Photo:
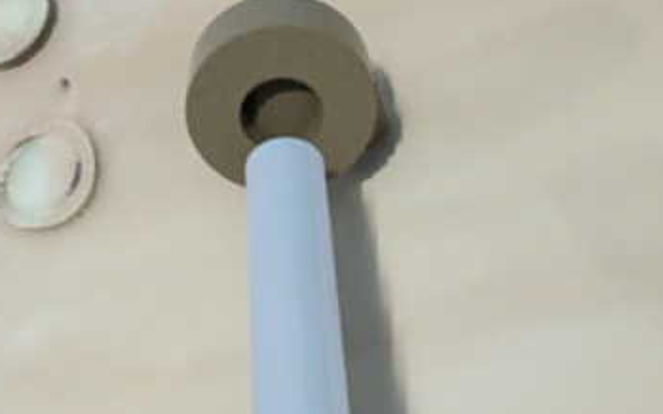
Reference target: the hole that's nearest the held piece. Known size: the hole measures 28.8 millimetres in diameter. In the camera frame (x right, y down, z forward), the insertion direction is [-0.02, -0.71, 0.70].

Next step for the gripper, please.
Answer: Tilt the held piece's back end 9 deg nearer to the camera, pivoting on its leading end. Shift the held piece 2.8 mm further from the camera. Then slide it straight in.
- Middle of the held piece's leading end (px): [284, 166]
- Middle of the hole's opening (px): [281, 116]
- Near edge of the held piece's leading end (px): [283, 136]
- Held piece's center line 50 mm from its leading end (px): [293, 293]
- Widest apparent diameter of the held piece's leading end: 78 px
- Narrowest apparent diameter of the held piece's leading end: 57 px
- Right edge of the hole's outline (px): [324, 113]
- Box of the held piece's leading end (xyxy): [245, 136, 323, 193]
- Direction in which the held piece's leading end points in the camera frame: [-0.04, -0.81, 0.58]
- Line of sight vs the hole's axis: 32 deg
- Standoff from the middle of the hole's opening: 33.4 mm
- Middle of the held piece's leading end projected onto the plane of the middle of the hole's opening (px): [281, 108]
